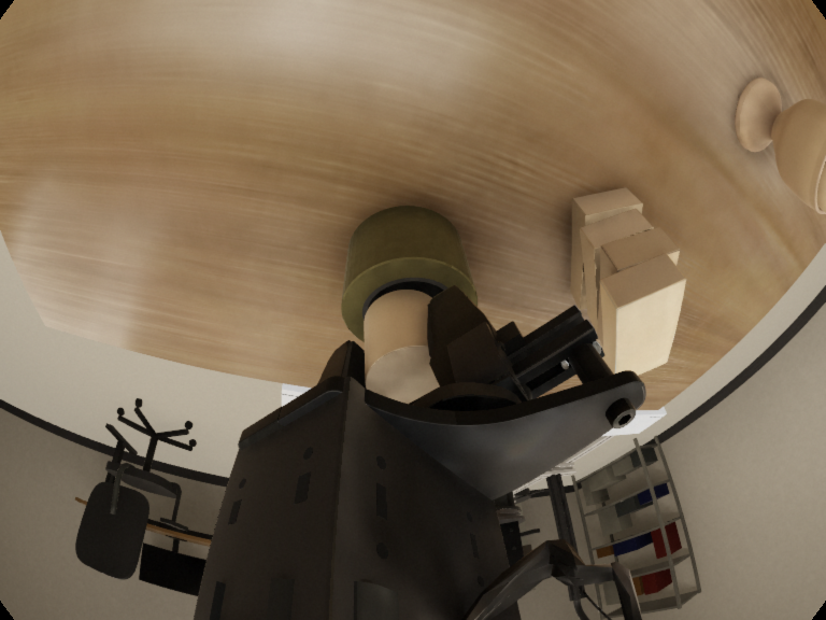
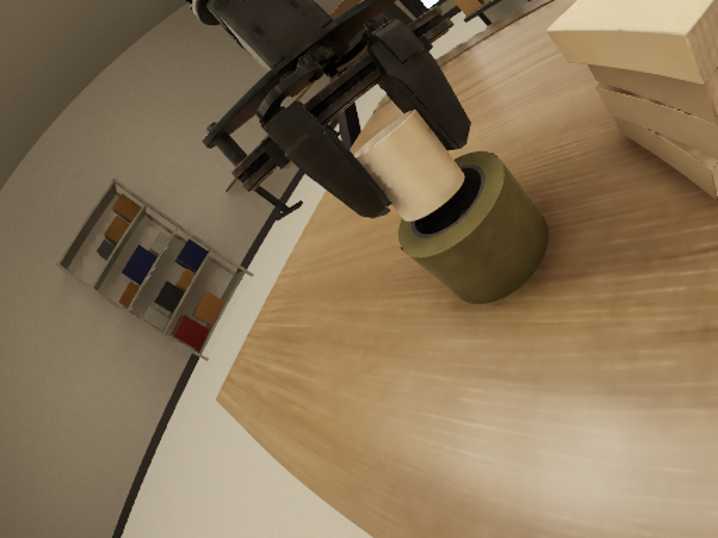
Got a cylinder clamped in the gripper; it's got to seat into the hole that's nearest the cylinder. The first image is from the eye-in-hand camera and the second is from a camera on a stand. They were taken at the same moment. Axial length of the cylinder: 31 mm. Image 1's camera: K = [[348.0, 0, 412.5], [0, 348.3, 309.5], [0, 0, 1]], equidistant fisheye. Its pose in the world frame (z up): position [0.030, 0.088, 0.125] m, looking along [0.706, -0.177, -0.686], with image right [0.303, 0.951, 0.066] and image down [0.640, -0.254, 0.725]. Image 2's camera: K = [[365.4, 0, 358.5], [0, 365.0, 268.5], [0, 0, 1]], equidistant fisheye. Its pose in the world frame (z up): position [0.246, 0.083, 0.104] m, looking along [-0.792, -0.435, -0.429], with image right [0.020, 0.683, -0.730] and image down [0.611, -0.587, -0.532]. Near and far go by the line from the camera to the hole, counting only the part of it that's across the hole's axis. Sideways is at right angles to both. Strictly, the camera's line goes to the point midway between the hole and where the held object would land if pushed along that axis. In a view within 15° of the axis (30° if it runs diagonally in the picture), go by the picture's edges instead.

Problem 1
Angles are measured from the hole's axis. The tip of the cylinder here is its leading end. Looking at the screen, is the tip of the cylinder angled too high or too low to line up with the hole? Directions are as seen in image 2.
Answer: Too low
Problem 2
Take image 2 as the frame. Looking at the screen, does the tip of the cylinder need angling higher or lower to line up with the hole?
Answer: Higher
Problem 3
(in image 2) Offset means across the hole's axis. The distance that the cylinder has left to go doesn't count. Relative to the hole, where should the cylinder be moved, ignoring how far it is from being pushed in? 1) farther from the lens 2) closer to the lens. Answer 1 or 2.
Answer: 2
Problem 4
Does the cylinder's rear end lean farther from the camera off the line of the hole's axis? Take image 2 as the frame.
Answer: Yes
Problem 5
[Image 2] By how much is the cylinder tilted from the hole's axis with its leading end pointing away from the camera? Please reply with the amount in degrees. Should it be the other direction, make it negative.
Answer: -9
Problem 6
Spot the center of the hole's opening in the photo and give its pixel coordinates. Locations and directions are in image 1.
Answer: [410, 312]
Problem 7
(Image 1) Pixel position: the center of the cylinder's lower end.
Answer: [402, 321]
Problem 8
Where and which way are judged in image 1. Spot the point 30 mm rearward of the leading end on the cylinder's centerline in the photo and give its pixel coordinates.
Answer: [412, 379]
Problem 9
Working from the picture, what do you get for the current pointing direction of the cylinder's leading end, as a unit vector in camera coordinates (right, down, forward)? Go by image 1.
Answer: [-0.12, -0.57, 0.82]
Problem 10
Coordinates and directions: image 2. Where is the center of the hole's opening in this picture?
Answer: [446, 199]
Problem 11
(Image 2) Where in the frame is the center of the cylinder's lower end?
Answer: [433, 196]
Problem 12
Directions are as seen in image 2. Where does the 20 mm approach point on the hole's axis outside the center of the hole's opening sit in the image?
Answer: [411, 165]
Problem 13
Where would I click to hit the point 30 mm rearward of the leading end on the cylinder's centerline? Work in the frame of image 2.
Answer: [384, 135]
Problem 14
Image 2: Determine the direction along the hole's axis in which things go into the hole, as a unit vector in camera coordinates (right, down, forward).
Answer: [0.73, 0.53, 0.43]
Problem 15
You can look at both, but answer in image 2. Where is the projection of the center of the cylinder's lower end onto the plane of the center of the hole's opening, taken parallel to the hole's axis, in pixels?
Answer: [440, 203]
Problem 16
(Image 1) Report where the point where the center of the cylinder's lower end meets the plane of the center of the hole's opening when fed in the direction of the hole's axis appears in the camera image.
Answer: [402, 313]
